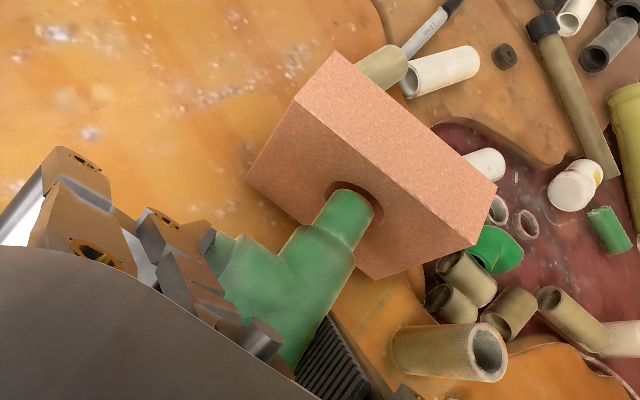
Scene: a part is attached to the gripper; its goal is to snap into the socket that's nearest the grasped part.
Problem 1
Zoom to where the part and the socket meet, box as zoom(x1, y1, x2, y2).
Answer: zoom(230, 130, 460, 360)
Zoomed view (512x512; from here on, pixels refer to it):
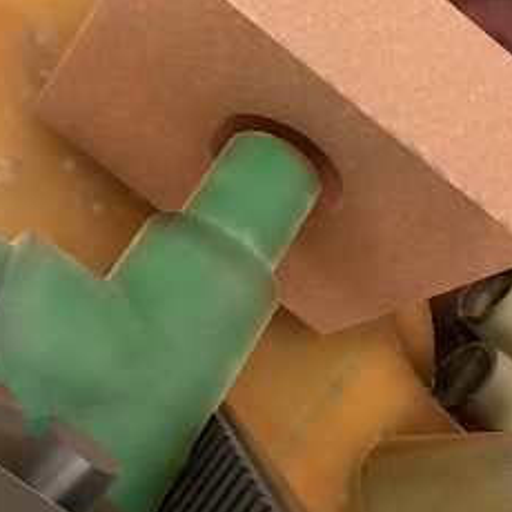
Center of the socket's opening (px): (274, 168)
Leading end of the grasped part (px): (274, 167)
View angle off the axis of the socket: 57 degrees
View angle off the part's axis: 57 degrees
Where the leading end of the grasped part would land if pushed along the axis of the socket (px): (281, 155)

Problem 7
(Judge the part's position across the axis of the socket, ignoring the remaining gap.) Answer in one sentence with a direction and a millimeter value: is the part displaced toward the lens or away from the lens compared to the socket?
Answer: It is displaced 5.2 mm toward the lens.
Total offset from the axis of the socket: 5.2 mm
